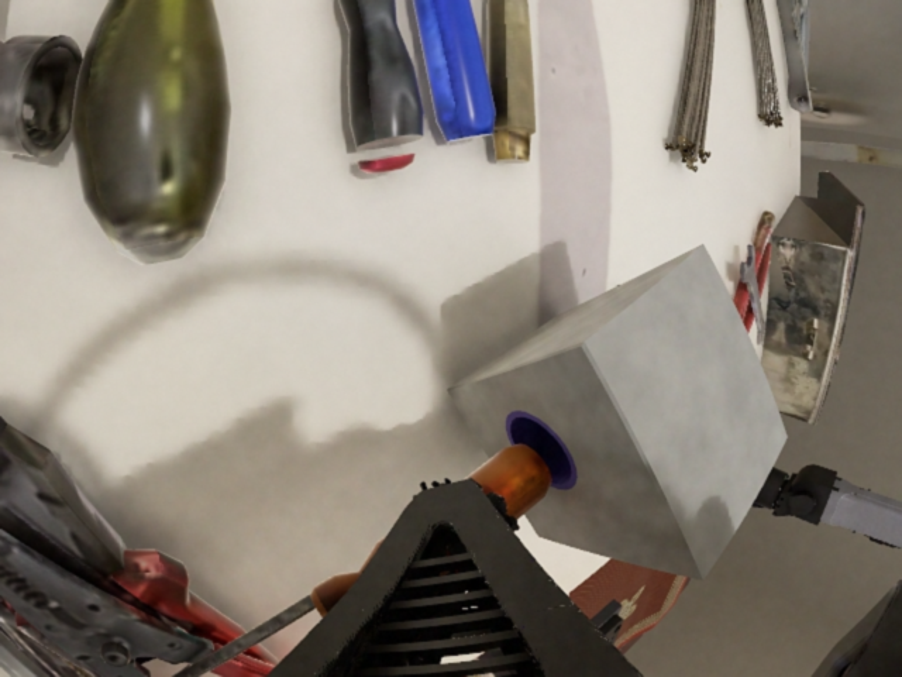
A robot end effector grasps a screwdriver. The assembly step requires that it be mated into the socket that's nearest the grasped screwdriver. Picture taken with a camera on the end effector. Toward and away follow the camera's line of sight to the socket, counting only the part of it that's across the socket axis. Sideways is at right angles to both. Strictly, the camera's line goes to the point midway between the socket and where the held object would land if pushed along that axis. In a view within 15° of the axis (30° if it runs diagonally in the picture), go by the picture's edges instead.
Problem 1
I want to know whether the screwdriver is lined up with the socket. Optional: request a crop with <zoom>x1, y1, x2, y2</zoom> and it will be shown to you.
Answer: <zoom>440, 380, 590, 530</zoom>
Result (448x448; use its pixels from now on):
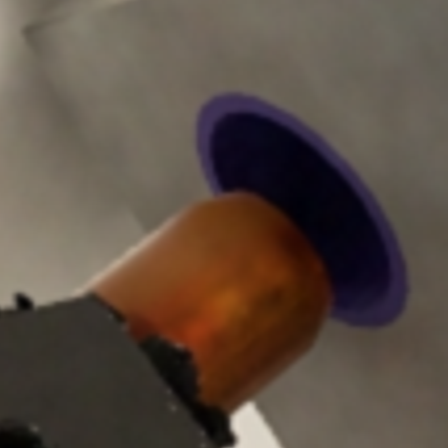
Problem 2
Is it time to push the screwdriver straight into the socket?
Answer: Yes. It's lined up and straight, so slide it straight in.
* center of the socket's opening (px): [296, 214]
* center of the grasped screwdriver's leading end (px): [278, 253]
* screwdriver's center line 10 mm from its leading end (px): [197, 319]
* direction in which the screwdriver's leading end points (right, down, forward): [0.78, -0.48, 0.40]
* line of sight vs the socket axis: 64.4°
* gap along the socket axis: 3 mm
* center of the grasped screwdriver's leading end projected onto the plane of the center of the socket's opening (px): [301, 233]
